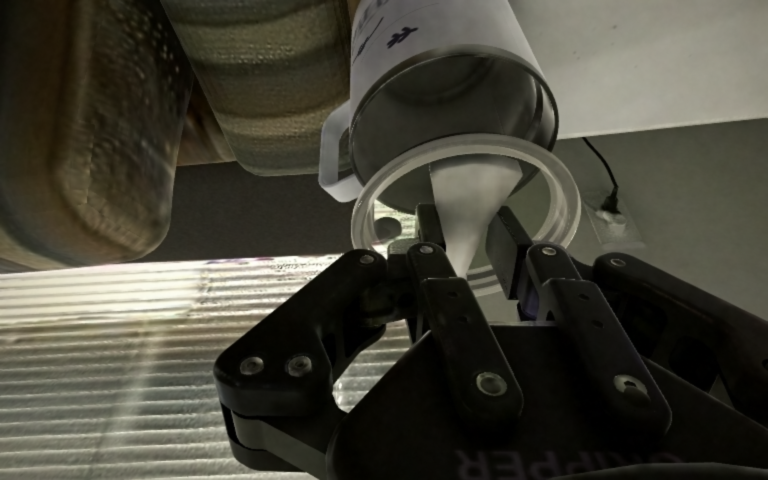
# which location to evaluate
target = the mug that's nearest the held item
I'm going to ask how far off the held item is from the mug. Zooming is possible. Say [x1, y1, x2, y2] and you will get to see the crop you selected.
[240, 0, 620, 380]
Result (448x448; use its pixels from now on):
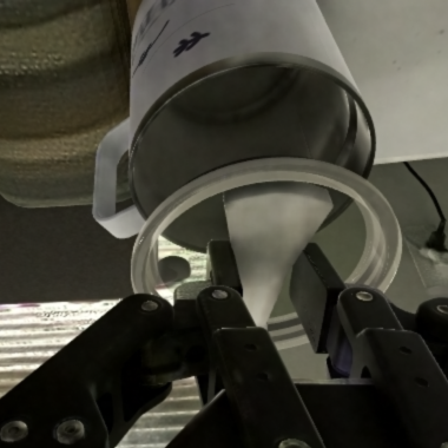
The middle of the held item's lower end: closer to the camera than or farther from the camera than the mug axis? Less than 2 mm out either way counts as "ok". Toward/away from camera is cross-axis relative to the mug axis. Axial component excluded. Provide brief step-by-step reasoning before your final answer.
Leading end at x=258, y=256, mug at x=249, y=178
Gap along the axis ≈ 25.2 mm
Pushed straight in, it lands at x=249, y=206
Its miss has a component of 26.5 px farther from the camera
Scale that way ≈ 1.93 px/mm
Offset = 26.5 / 1.93 = 13.7 mm
Answer: farther
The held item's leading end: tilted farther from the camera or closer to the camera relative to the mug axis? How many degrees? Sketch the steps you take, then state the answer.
If it were straight, the held item would be seen about 51° from end-on
It's seen about 46° from end-on
Its rear end leans 51 - 46 = 5° closer to the camera, so its leading end points farther from the camera
Answer: farther, 5°
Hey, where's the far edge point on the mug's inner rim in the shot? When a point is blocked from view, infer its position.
x=262, y=251
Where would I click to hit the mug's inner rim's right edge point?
x=372, y=151
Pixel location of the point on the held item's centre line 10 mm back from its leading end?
x=262, y=276
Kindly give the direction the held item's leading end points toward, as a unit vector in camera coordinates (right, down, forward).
[0.00, -0.75, 0.67]
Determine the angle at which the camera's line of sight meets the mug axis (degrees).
43°
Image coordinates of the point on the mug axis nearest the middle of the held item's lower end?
x=259, y=229
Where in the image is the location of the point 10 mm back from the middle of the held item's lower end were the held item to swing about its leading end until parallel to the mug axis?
x=262, y=278
